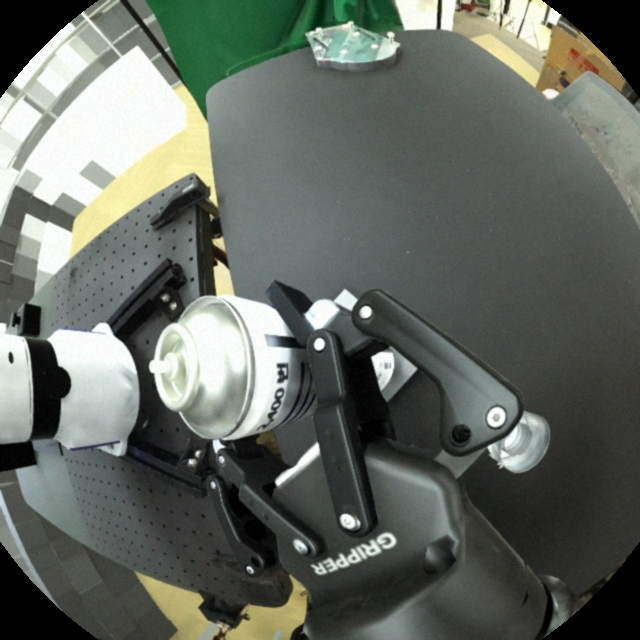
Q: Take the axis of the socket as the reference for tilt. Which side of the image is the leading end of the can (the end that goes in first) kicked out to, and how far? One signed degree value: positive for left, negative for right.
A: -20°
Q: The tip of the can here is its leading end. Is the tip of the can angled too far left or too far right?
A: Too far right
